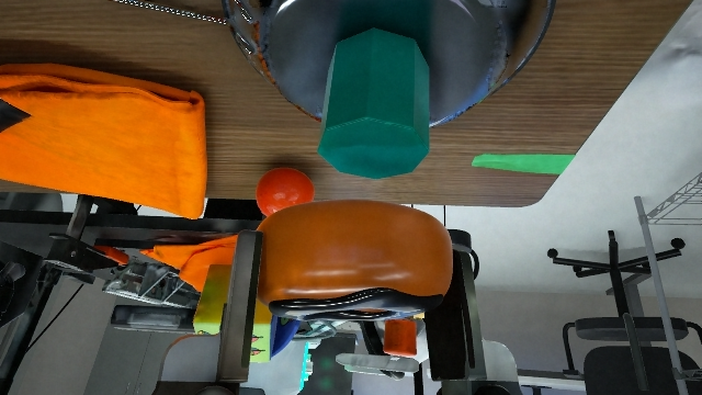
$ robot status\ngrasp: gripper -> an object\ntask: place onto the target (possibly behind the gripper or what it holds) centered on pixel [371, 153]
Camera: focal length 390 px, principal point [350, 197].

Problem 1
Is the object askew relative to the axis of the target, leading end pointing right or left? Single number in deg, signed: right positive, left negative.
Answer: -4
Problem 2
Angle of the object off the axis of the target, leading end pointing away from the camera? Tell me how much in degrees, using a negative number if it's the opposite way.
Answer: -4
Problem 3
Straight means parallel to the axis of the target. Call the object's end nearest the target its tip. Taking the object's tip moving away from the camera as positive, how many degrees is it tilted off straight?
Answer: -4°
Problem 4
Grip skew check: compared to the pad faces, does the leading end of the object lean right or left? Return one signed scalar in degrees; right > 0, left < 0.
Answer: 0
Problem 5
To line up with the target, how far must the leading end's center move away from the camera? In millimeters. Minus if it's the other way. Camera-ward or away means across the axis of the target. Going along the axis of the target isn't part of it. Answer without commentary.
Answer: 0.5
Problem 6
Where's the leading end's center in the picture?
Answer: [352, 225]
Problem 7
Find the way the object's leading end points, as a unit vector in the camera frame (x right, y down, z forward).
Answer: [0.02, -0.93, 0.37]
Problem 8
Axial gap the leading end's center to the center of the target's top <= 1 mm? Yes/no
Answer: no
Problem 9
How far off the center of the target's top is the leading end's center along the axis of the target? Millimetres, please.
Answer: 28.4 mm
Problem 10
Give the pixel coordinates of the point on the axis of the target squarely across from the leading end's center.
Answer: [366, 227]
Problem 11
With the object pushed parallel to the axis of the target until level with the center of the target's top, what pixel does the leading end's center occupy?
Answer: [359, 151]
